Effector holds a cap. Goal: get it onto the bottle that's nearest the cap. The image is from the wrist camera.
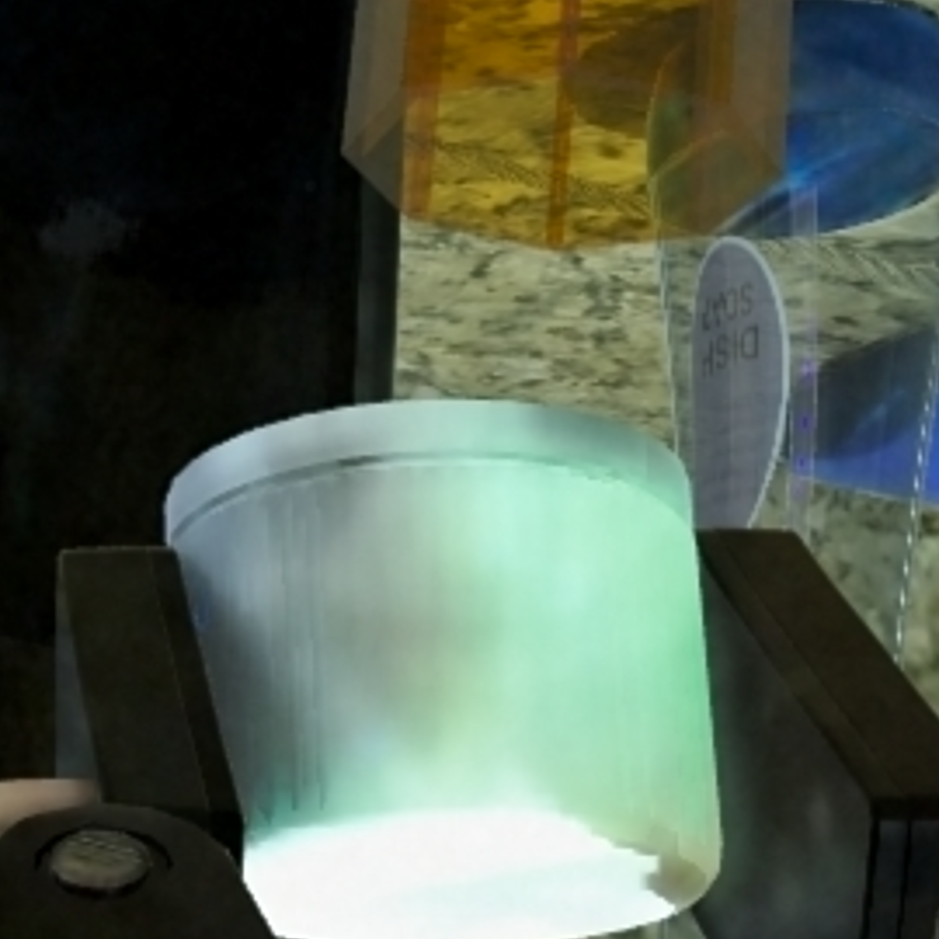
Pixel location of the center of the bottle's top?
[559, 165]
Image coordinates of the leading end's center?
[423, 499]
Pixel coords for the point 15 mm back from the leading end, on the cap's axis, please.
[432, 734]
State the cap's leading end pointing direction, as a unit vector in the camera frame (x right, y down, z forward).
[0.02, -0.92, 0.39]
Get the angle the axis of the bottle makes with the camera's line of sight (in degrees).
65 deg
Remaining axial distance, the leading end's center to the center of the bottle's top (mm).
21.4 mm
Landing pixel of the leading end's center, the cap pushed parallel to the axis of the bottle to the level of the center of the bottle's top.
[451, 182]
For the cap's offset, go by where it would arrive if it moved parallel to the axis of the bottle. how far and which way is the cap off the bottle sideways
6.5 mm left
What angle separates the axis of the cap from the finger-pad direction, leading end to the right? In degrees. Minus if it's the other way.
3
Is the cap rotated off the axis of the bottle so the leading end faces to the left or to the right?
left
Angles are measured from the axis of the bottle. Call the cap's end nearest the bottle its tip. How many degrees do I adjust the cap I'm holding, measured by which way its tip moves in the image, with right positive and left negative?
7°
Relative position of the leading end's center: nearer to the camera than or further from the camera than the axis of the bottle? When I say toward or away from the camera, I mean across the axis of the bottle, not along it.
further
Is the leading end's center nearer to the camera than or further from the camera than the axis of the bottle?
further
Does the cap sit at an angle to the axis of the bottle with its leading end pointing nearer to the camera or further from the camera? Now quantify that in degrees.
further, 4 deg
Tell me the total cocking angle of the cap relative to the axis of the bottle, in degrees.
8 deg
